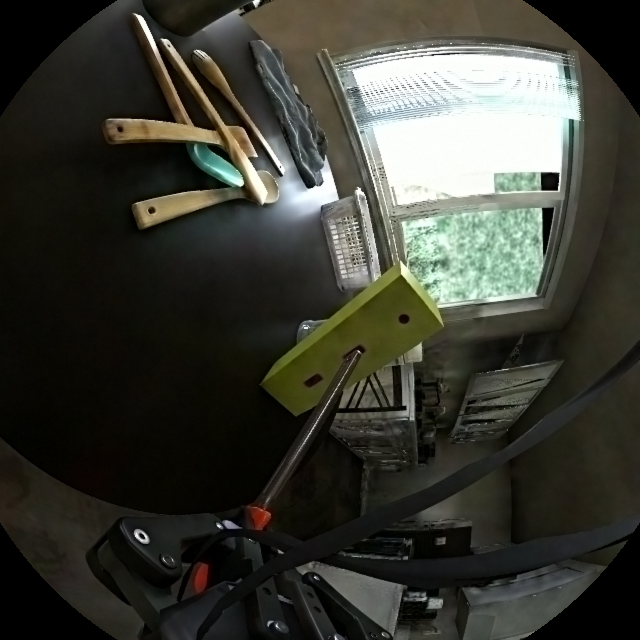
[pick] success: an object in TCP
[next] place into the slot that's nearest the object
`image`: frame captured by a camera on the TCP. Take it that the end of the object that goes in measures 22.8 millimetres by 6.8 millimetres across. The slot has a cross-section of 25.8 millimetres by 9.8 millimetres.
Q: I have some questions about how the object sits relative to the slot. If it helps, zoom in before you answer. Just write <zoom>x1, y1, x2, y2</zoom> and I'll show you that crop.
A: <zoom>320, 310, 420, 410</zoom>
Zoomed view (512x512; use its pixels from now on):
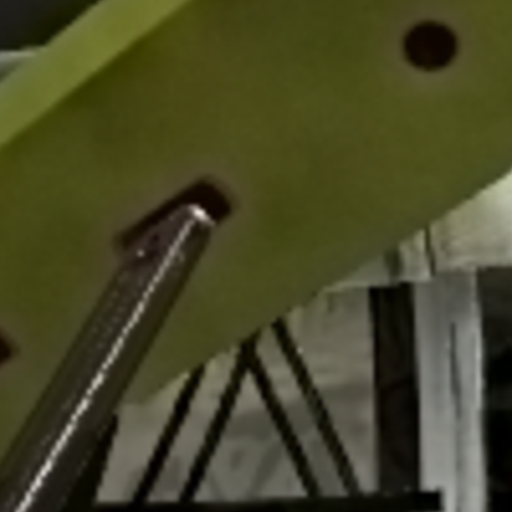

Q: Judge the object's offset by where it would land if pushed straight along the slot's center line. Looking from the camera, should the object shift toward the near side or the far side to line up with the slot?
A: Far side

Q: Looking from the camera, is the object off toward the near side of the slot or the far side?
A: Near side

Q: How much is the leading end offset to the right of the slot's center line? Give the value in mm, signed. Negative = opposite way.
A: +1

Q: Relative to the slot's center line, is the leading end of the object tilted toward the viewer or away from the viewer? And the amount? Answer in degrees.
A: 6° toward

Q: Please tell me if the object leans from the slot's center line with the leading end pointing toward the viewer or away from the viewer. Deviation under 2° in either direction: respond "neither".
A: Toward

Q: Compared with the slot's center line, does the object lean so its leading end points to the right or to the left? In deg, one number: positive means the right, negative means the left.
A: +9

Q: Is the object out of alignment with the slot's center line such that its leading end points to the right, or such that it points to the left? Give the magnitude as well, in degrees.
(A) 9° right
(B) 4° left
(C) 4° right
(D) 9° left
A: A

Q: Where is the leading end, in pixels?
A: (180, 223)

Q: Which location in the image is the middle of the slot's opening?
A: (174, 224)

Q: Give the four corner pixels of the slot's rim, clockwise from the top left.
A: (113, 239), (205, 176), (237, 209), (144, 270)

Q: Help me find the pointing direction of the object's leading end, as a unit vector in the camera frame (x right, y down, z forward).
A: [0.43, -0.48, 0.76]

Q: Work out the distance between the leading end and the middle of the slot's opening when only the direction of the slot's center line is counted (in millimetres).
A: 9

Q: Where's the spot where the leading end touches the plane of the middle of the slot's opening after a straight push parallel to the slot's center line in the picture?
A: (187, 198)
